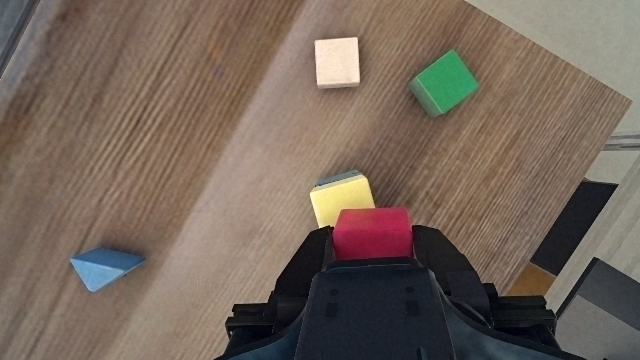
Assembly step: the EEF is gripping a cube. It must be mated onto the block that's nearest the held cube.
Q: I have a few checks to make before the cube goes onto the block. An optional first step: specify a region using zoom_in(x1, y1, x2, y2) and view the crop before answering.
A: zoom_in(240, 90, 480, 330)
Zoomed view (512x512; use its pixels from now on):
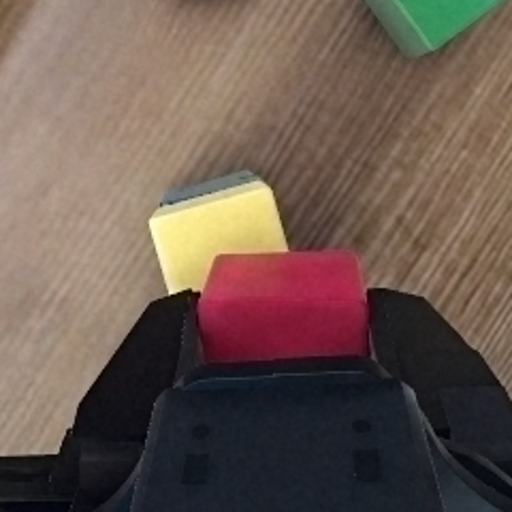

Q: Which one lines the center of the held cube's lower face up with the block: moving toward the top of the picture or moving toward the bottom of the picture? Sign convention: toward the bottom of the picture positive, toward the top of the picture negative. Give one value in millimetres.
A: +5.0

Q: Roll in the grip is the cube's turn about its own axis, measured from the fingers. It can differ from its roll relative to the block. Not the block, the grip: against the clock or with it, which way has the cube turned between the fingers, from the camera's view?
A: with

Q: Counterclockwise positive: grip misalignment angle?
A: -2°

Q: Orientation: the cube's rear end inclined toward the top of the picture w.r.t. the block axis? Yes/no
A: no

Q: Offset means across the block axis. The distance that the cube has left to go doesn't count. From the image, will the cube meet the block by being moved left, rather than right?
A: Yes

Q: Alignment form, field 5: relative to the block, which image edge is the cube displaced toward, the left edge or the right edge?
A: Right edge

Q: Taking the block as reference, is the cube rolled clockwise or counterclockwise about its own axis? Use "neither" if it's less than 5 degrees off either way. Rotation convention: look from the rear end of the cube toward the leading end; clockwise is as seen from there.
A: clockwise

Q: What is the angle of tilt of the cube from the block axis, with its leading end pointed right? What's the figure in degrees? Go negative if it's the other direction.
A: +6

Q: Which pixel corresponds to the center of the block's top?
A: (243, 325)

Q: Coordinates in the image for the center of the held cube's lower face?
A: (289, 315)

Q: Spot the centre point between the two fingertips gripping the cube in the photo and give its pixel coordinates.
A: (287, 342)

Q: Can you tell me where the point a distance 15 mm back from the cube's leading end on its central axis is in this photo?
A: (288, 344)

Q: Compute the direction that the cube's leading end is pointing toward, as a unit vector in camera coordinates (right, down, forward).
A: [0.15, -0.24, 0.96]

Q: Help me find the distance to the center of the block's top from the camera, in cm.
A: 18.7 cm

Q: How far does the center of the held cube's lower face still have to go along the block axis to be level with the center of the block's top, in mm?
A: Can't tell exactly from nearly end-on: about 0 to 15 mm. A look from the side would settle it.

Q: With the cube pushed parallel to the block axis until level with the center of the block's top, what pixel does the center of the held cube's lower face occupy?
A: (283, 304)
